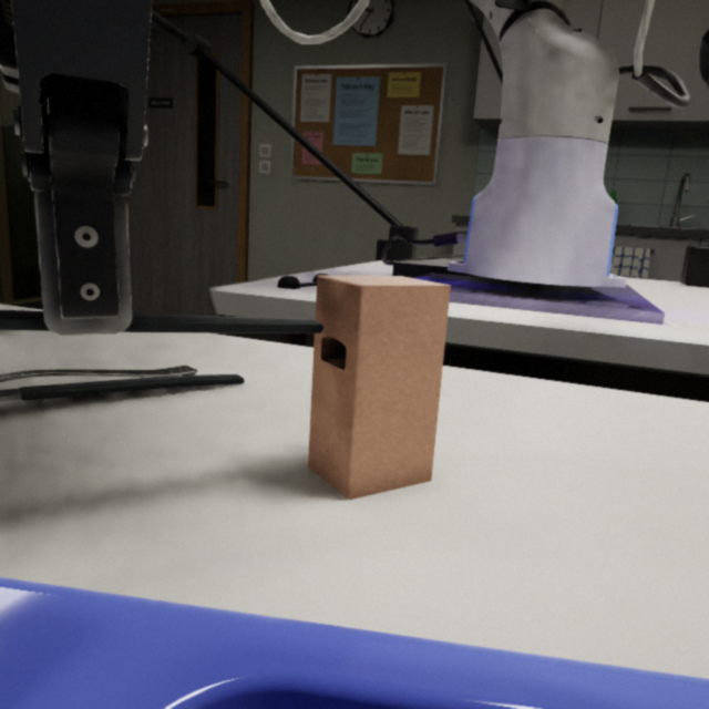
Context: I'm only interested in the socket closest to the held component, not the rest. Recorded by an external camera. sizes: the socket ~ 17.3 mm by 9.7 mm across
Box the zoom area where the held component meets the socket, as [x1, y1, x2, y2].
[220, 250, 380, 410]
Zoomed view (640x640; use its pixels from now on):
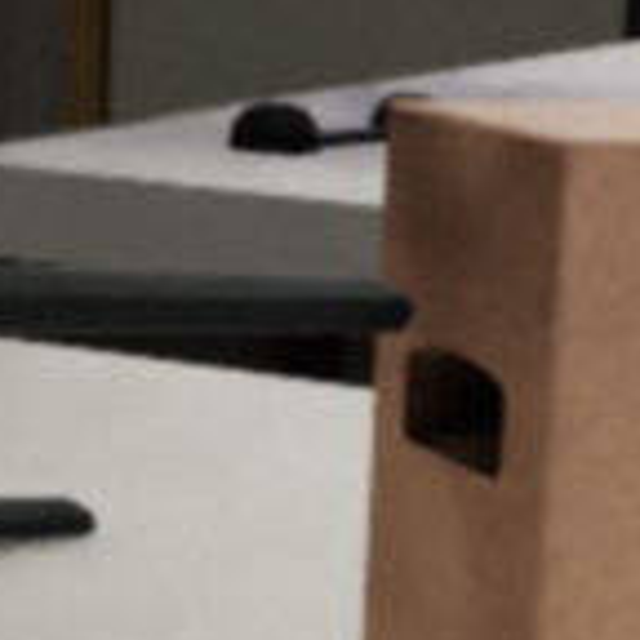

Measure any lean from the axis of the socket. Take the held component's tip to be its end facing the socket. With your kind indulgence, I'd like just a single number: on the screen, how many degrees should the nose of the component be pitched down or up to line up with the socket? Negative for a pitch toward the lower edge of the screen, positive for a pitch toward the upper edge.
+4°
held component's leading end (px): (395,302)
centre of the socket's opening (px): (452,406)
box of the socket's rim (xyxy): [403, 347, 504, 480]
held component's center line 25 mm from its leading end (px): (121,295)
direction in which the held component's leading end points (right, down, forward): [0.88, 0.00, 0.48]
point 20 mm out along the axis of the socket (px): (246,421)

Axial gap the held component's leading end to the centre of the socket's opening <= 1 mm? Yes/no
no
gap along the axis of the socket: 4.3 mm
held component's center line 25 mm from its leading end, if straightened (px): (128,314)
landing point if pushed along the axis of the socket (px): (438,300)
